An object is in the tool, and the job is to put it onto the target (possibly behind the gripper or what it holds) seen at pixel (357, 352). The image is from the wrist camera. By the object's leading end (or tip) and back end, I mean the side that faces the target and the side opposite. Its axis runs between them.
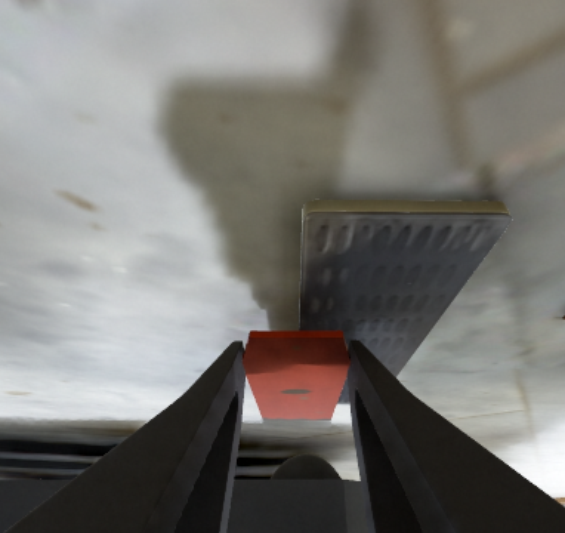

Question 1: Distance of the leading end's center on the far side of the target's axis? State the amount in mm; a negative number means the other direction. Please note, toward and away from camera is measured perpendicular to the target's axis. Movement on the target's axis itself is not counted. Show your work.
Leading end at (296, 387), target at (357, 352)
Gap along the axis ≈ 15.9 mm
Pushed straight on, it lands at (296, 348)
Its miss has a component of 6.4 px toward the camera
Scale that way ≈ 0.92 px/mm
Offset = 6.4 / 0.92 = 7.0 mm
So: -7.0
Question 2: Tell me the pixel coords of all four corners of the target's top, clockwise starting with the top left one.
(301, 212), (519, 214), (377, 403), (296, 404)
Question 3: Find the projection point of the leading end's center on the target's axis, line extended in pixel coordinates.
(361, 390)
